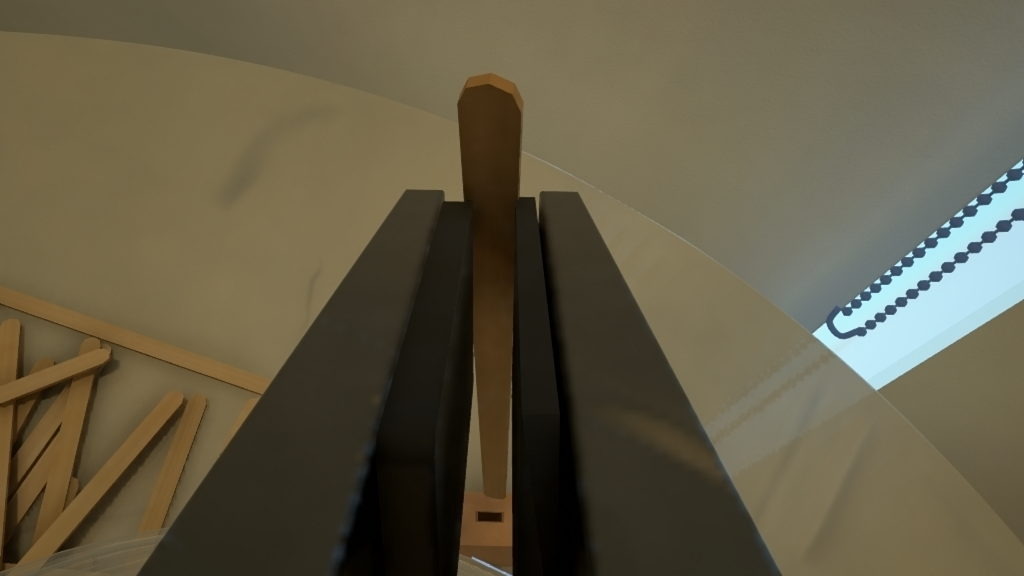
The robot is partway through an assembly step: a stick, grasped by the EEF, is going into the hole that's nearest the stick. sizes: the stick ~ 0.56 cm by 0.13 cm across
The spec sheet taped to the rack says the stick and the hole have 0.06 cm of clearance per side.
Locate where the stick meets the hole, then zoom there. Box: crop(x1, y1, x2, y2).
crop(450, 460, 560, 570)
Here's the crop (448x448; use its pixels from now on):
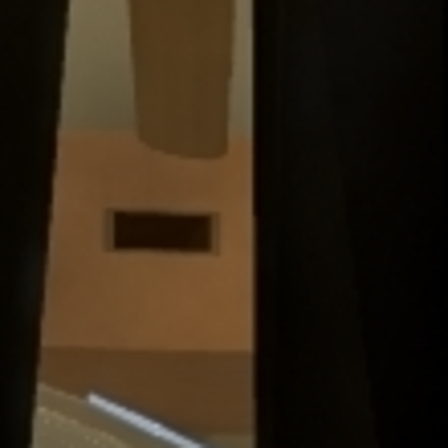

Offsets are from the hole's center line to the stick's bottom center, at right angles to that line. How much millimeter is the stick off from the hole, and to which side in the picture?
2.7 mm to the left

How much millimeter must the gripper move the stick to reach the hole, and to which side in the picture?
2.7 mm to the right

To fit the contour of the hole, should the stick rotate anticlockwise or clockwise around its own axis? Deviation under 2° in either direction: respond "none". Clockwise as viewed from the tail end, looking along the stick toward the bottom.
anticlockwise

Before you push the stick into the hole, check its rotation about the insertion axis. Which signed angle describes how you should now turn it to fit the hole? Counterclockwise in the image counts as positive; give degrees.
+11°

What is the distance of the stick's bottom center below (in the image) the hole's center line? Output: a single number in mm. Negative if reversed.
0.1

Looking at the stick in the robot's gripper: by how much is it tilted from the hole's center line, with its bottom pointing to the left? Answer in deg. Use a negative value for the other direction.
-11

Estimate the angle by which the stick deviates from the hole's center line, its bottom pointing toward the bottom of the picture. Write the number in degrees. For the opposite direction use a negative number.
-1

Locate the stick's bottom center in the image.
[184, 147]

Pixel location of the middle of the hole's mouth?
[162, 231]

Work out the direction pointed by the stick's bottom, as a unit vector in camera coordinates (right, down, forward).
[-0.02, 0.51, 0.86]

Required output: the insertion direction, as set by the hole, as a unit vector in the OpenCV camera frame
[-0.21, 0.52, 0.83]

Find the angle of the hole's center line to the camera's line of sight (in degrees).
17°

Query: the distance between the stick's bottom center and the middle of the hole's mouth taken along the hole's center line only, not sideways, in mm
21.5 mm

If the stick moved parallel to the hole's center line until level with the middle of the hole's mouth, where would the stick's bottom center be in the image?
[123, 232]

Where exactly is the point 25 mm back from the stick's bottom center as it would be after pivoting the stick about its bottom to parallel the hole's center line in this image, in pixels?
[271, 25]

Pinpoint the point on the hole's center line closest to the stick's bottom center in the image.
[226, 147]

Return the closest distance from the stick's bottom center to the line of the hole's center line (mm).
2.7 mm
